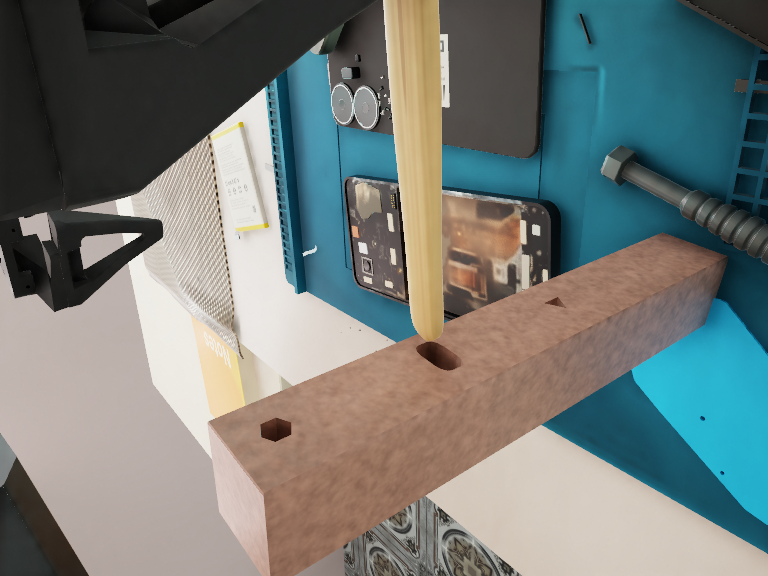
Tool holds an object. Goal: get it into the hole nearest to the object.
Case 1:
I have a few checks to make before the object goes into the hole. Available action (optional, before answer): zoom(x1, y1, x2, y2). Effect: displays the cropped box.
zoom(330, 220, 520, 410)
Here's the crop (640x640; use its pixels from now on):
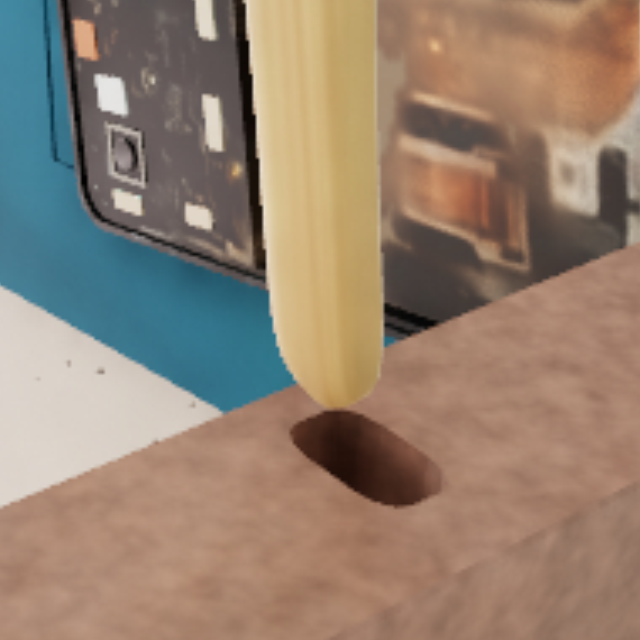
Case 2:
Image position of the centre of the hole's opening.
[367, 456]
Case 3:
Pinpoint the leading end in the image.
[329, 396]
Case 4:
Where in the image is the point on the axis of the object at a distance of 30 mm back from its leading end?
[311, 49]
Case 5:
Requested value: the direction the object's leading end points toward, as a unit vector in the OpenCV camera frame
[0.08, 0.83, 0.55]
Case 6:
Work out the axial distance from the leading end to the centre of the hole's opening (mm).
6 mm
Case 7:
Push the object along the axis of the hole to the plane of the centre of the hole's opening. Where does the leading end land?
[324, 458]
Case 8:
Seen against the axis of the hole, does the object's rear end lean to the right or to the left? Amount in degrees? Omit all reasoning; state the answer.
Left, 6.0°
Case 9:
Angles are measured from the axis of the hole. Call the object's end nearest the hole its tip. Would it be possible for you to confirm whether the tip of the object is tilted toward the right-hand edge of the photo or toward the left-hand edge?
It is tilted toward the right-hand edge.
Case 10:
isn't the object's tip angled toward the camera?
no
